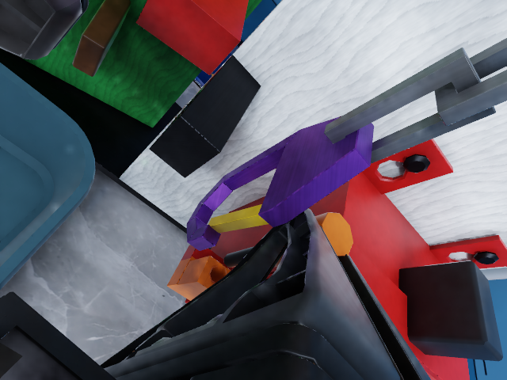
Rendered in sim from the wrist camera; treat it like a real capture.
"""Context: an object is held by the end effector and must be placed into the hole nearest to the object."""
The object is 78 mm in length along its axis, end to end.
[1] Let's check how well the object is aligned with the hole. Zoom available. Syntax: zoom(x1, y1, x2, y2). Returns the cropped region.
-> zoom(190, 210, 290, 310)
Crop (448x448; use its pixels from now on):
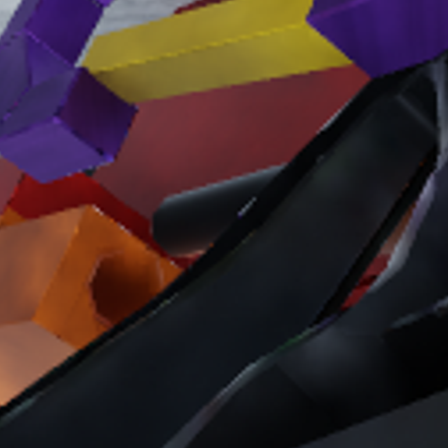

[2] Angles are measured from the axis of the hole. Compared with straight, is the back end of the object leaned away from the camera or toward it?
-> Toward the camera

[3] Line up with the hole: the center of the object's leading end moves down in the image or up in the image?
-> Down

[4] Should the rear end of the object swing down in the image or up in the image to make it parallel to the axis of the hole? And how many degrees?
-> Up, 0.1°

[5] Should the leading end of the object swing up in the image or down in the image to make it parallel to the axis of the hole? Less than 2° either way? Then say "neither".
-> neither

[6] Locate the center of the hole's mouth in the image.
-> [126, 288]

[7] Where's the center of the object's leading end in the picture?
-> [162, 230]

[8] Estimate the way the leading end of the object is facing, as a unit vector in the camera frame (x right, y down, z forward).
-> [-0.57, 0.31, 0.76]

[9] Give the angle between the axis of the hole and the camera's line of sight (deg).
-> 34.3°

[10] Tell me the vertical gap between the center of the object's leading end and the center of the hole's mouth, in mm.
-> 10.1 mm

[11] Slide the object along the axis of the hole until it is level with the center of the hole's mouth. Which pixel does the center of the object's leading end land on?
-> [116, 241]
